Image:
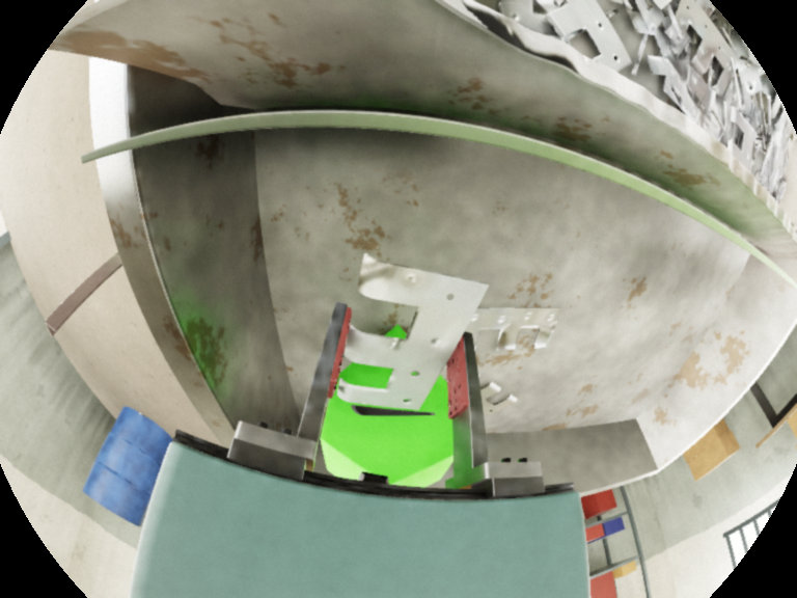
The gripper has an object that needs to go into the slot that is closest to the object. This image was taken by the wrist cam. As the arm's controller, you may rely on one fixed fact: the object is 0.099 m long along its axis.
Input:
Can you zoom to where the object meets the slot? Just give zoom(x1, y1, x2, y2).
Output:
zoom(240, 210, 550, 520)
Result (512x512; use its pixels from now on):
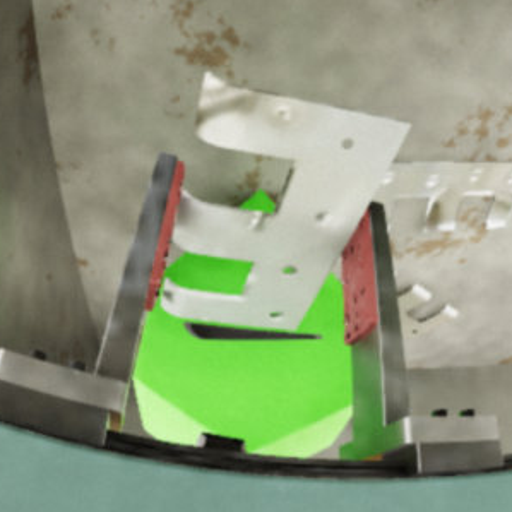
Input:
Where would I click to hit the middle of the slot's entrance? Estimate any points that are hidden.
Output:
[252, 337]
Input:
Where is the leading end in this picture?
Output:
[228, 321]
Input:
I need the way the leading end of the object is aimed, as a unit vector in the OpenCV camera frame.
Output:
[-0.25, 0.76, 0.60]
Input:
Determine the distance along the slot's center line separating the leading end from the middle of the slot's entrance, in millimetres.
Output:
25
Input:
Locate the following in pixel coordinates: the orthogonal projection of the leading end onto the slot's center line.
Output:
[259, 303]
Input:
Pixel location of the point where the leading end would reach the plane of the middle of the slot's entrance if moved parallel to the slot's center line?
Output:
[224, 354]
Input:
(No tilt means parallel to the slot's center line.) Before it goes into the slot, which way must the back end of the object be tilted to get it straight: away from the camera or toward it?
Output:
The back end must be tilted 1.6° away from the camera.
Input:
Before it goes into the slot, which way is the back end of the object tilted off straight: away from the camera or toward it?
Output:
The back end is tilted 1.6° toward the camera.
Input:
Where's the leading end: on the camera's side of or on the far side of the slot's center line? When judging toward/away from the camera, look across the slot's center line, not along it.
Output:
Camera's side
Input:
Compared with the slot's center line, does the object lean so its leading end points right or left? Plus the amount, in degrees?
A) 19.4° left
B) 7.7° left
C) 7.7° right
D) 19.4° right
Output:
B
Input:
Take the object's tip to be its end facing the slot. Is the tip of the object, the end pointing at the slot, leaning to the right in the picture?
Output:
No
